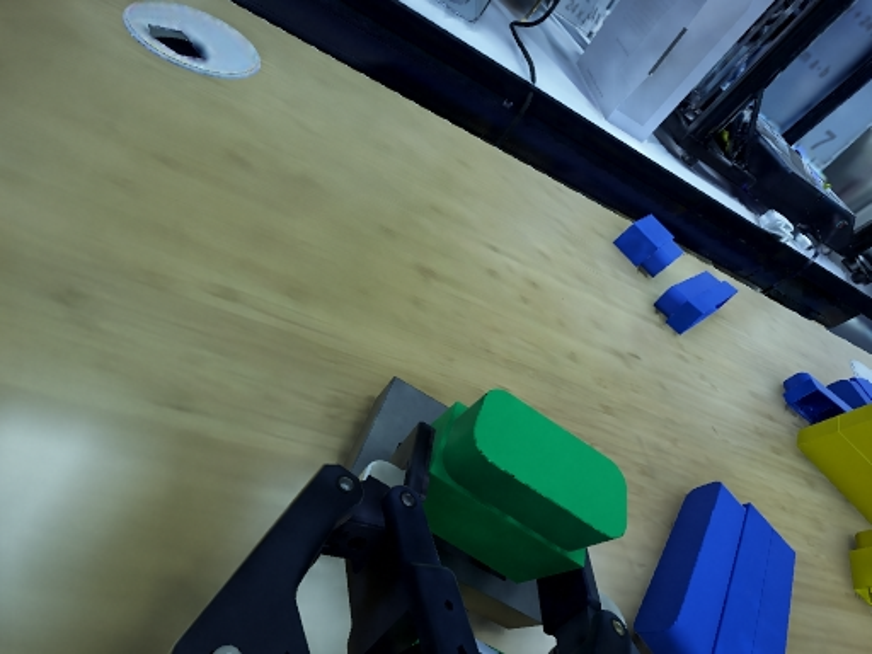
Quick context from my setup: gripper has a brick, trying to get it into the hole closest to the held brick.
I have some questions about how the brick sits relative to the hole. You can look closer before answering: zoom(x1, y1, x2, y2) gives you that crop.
zoom(340, 350, 620, 630)
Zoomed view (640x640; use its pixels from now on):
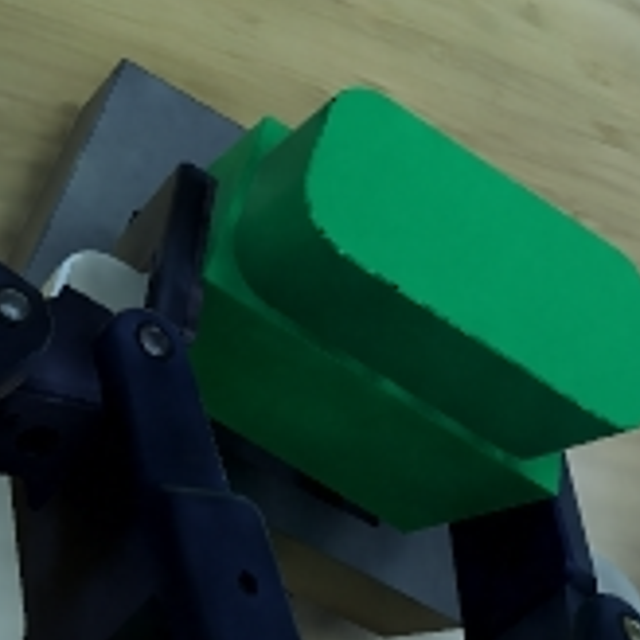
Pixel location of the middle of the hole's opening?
(252, 362)
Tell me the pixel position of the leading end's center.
(282, 360)
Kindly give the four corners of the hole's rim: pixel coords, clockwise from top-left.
(134, 207), (405, 358), (378, 530), (69, 367)
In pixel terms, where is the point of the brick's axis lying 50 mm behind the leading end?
(456, 269)
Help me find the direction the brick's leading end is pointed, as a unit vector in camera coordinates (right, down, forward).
[-0.46, 0.55, 0.69]
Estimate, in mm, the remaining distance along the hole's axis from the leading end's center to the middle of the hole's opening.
10 mm
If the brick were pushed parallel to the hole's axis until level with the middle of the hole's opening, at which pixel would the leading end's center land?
(255, 375)
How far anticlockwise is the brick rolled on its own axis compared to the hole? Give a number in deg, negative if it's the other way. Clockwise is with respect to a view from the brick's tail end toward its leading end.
-3
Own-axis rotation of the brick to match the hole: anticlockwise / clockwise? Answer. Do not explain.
anticlockwise
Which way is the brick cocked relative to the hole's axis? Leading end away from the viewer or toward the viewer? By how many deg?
0 degrees
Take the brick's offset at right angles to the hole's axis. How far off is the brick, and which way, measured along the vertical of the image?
2 mm toward the bottom
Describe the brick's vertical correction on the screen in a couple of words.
Move it up
